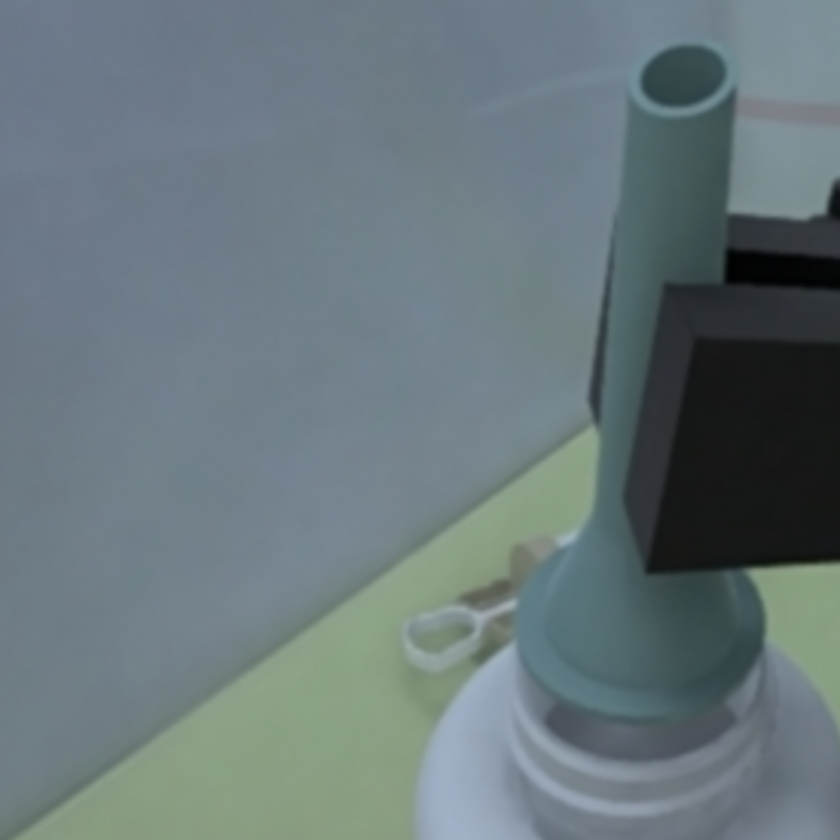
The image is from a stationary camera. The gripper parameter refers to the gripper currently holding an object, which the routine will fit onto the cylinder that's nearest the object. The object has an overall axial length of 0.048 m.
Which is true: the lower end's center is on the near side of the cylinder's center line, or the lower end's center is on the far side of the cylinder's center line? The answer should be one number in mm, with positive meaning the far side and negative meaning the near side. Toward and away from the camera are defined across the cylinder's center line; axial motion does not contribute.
-0.1
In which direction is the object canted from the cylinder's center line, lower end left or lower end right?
Left
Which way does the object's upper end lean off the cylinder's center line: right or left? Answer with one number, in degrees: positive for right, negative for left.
3
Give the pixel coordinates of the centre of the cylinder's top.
[642, 657]
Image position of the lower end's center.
[641, 620]
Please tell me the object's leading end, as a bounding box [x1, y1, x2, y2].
[514, 536, 764, 726]
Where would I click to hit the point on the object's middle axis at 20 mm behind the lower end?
[656, 431]
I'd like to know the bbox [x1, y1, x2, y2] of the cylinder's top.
[508, 566, 773, 774]
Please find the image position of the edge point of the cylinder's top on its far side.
[643, 565]
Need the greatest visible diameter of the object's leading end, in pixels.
250
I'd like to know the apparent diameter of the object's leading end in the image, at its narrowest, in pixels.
189
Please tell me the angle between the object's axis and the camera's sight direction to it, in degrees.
44
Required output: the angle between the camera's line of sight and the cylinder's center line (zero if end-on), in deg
42
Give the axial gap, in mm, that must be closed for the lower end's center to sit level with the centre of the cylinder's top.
4.7 mm
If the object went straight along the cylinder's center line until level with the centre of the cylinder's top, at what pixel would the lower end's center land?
[641, 657]
